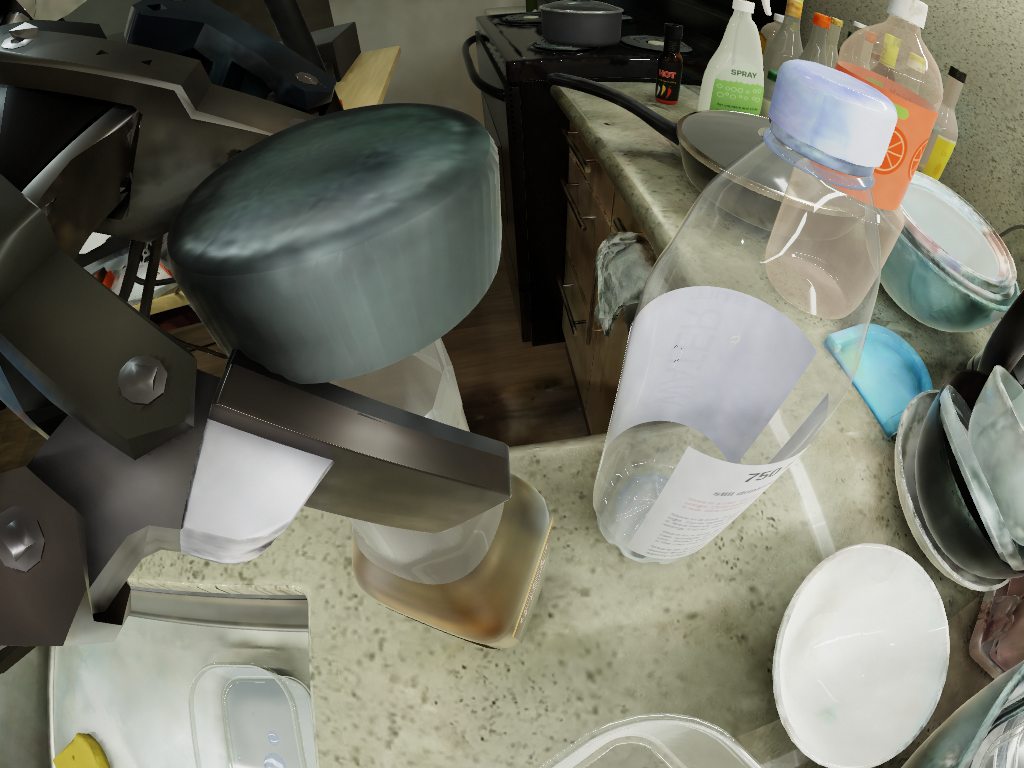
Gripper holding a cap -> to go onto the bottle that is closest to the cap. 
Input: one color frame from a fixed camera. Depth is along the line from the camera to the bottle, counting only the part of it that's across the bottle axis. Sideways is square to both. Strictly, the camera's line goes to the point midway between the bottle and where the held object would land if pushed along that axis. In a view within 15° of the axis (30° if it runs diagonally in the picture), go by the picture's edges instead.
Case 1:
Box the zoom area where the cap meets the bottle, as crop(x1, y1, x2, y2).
crop(230, 80, 720, 570)
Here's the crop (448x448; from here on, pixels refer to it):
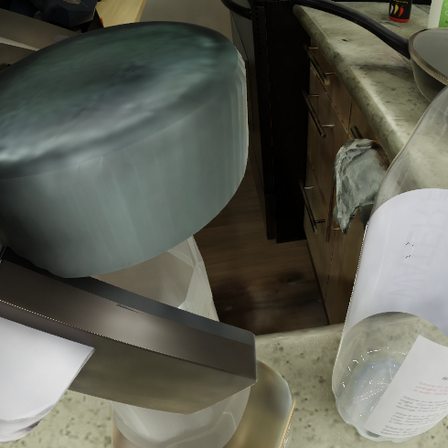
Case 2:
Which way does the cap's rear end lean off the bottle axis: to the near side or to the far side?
near side
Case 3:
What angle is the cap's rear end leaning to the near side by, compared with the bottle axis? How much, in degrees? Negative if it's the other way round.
2
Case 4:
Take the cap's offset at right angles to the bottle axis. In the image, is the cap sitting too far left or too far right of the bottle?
Right
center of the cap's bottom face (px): (108, 166)
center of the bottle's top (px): (113, 274)
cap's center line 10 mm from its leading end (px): (89, 110)
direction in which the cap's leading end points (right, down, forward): [0.02, 0.58, 0.82]
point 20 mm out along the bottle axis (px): (74, 199)
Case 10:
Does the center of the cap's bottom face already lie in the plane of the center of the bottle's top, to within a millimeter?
no
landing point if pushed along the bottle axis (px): (149, 268)
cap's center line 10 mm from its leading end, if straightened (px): (88, 109)
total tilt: 2 degrees
